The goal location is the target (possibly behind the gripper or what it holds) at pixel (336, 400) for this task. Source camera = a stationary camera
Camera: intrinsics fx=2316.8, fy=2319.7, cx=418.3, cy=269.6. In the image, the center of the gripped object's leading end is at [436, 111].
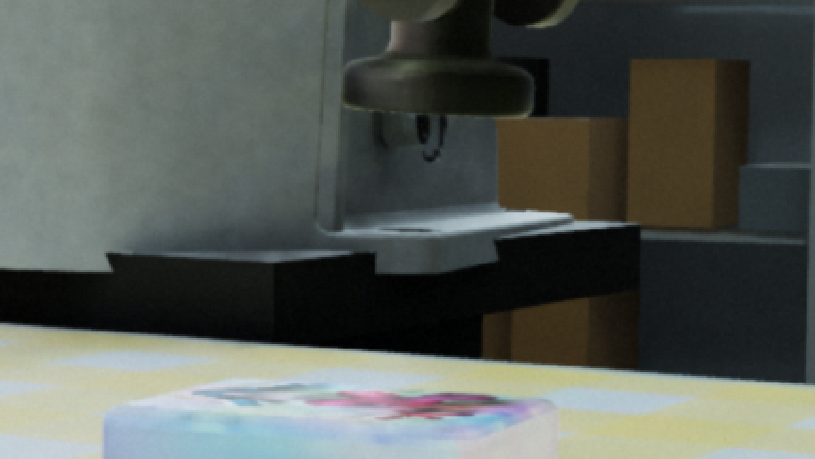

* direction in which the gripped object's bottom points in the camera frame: [-0.06, 0.99, 0.11]
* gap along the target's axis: 31.5 mm
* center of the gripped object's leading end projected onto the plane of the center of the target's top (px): [431, 396]
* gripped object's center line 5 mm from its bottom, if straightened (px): [436, 66]
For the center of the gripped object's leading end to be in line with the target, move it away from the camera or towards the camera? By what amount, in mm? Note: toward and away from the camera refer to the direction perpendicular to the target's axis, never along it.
4.3 mm towards
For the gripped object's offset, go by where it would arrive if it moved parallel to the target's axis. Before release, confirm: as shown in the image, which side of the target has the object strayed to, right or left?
Right
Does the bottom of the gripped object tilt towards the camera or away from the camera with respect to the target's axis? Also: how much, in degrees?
2° away
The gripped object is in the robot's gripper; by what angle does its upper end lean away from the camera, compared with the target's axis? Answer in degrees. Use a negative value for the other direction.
-2
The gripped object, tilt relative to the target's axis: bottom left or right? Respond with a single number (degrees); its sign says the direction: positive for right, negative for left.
-2
